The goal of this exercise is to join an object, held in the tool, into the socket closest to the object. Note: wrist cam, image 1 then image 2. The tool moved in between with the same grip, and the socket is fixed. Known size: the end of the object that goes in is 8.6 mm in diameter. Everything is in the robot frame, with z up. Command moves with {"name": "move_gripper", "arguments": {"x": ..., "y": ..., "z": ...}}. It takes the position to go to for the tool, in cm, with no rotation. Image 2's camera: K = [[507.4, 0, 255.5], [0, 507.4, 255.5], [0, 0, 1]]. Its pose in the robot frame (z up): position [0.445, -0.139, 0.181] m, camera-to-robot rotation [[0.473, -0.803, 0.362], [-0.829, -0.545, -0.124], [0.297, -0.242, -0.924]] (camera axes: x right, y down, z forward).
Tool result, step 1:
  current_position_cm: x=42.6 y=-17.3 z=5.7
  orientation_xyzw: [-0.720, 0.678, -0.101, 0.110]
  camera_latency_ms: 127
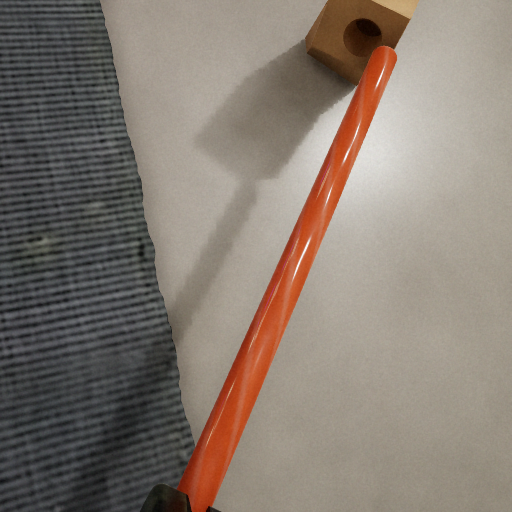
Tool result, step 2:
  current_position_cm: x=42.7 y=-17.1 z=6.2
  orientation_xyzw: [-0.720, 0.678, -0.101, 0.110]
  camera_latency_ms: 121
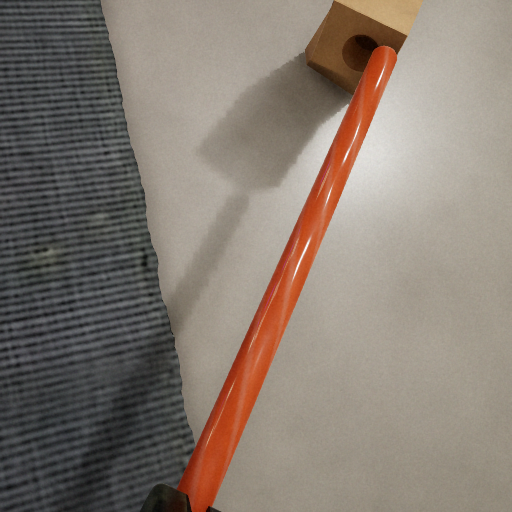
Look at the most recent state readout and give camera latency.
121 ms
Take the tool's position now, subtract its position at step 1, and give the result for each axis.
x=0.1 y=0.2 z=0.5
